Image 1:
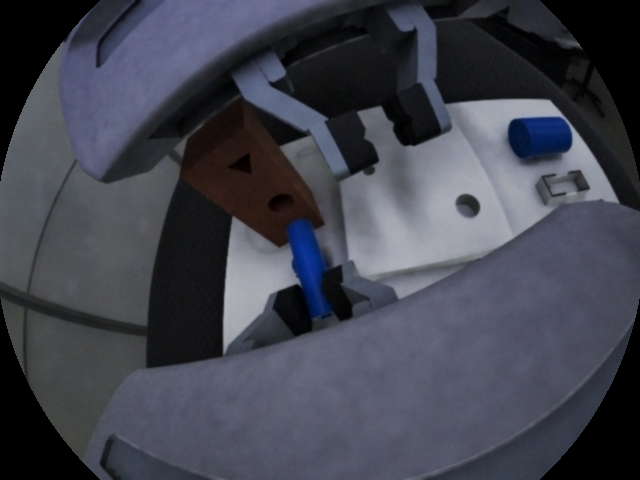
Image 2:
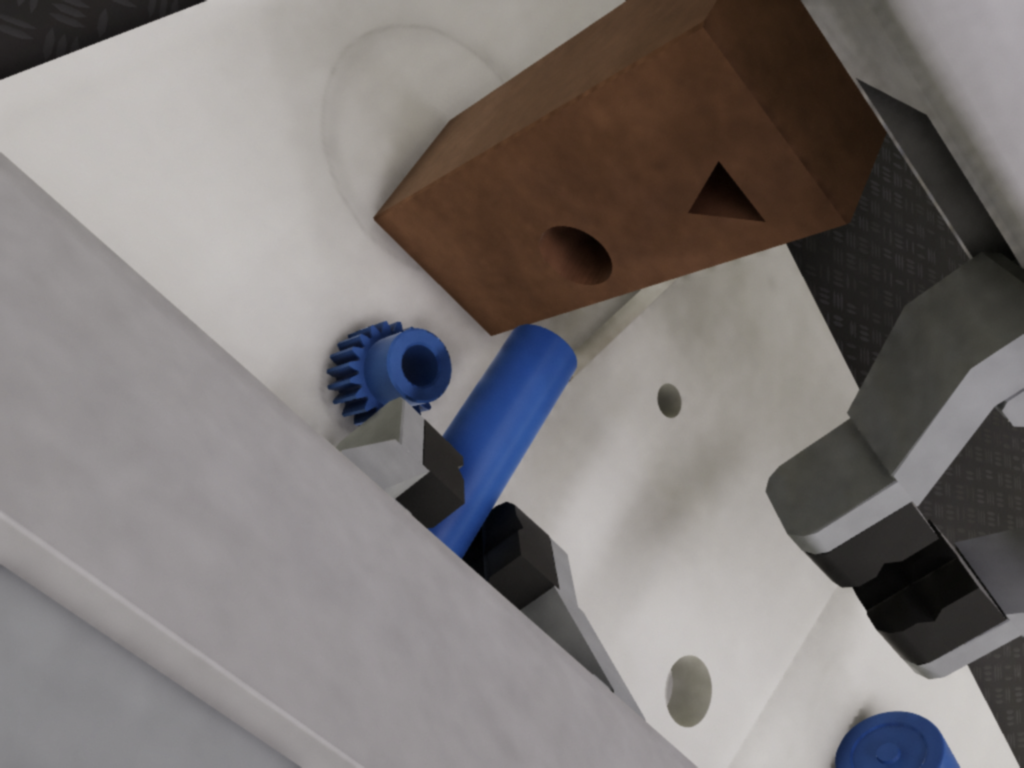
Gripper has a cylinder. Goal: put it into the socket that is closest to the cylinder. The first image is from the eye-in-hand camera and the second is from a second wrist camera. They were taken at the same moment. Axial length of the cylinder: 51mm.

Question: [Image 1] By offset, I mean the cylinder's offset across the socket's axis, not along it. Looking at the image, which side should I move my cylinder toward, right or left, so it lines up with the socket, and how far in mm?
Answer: Left, 6 mm
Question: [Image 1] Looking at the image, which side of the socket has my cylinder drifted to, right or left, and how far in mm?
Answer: Right, 6 mm
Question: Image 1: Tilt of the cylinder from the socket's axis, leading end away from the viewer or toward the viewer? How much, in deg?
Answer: Toward, 1 deg
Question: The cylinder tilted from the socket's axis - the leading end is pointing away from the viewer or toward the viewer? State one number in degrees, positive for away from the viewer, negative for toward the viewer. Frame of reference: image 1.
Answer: -1
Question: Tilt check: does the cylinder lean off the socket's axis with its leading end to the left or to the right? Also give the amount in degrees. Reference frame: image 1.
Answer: Right, 1 deg
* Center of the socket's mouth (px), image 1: (281, 203)
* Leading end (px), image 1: (298, 226)
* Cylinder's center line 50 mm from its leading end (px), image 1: (326, 315)
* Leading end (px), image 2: (545, 348)
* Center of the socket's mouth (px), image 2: (575, 256)
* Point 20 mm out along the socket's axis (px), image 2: (531, 328)
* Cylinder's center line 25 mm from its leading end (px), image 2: (482, 447)
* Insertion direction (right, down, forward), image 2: [0.45, -0.75, 0.48]
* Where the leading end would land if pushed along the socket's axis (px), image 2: (587, 277)
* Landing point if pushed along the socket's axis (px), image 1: (290, 200)
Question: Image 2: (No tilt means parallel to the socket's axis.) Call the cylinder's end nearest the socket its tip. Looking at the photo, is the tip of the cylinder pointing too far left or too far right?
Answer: It's pointing too far right.
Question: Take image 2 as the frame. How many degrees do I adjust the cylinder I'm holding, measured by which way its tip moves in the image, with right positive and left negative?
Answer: -2°
